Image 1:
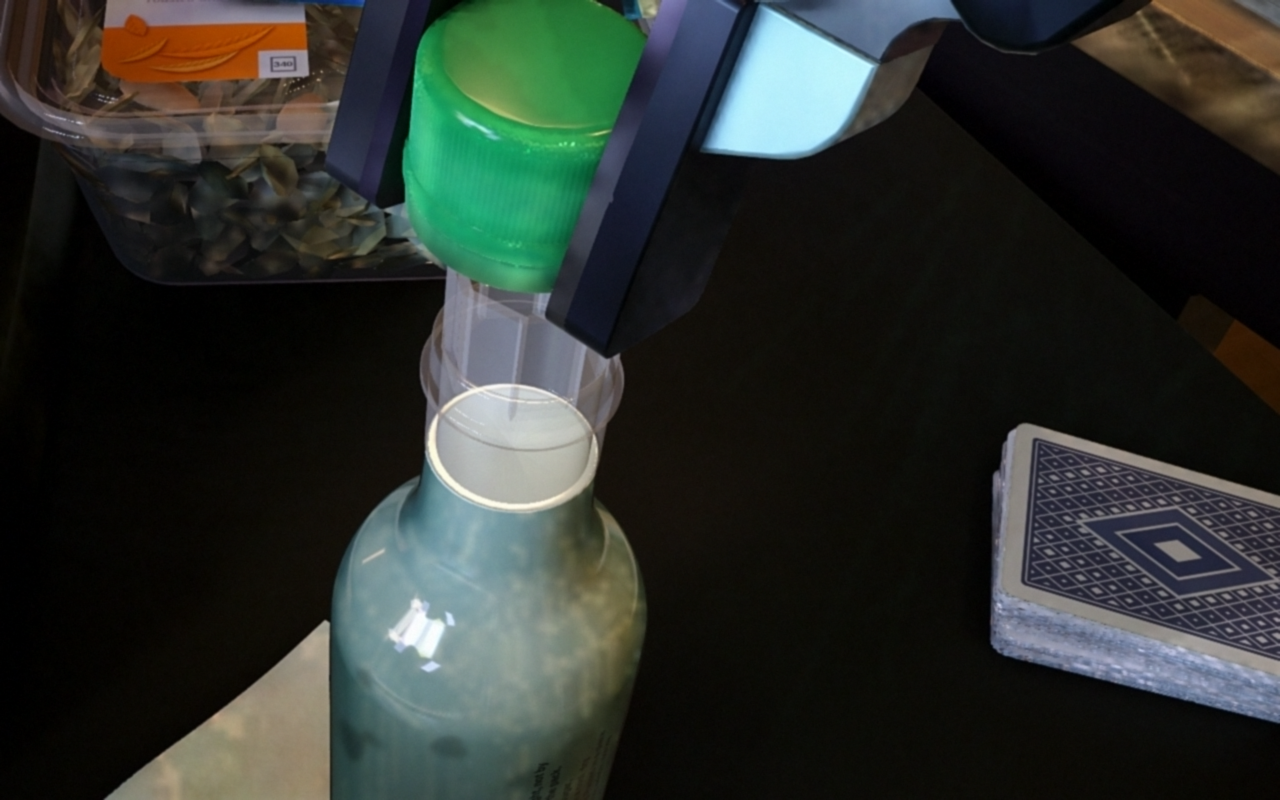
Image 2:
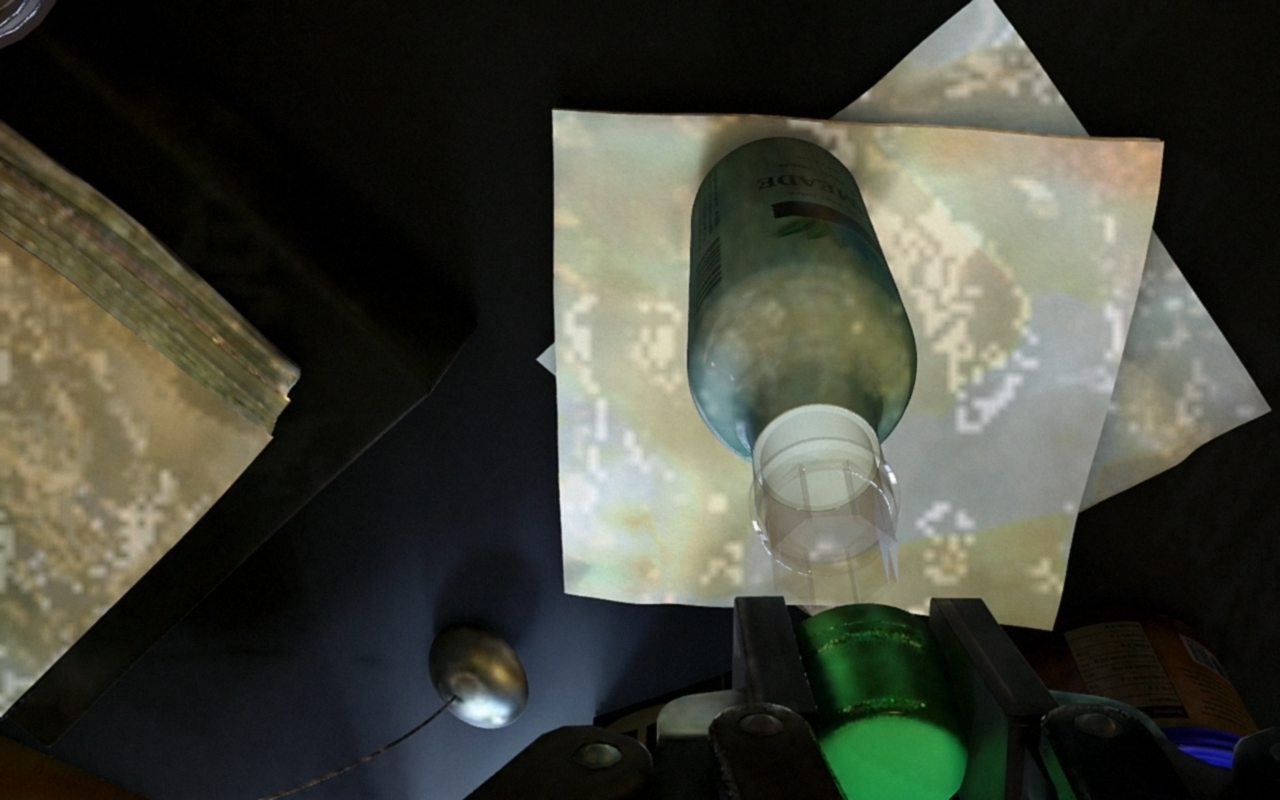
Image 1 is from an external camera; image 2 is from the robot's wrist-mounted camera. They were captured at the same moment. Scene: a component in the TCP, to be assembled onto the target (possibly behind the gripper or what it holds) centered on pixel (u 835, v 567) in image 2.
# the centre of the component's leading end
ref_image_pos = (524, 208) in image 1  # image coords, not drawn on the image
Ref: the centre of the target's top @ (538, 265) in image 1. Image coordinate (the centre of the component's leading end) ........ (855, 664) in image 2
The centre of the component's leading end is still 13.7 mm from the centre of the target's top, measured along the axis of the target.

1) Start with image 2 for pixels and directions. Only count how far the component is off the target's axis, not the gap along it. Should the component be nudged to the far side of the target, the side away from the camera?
No
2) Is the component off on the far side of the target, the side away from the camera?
Yes
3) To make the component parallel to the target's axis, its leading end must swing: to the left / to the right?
right
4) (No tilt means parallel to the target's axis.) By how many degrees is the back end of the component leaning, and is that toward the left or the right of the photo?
3°, toward the right.
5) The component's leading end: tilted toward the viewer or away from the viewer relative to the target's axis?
toward
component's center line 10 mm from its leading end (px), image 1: (536, 136)
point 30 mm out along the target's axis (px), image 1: (567, 41)
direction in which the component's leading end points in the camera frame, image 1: [-0.18, 0.63, 0.76]
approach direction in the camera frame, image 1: [-0.15, 0.69, 0.71]
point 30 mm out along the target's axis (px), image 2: (858, 707)
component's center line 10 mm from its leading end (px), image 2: (868, 716)
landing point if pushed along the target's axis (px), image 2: (845, 604)
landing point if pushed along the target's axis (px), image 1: (513, 304)
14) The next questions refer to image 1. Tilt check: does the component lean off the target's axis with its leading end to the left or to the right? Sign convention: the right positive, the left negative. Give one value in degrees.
-2
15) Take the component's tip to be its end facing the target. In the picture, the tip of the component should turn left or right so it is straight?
right
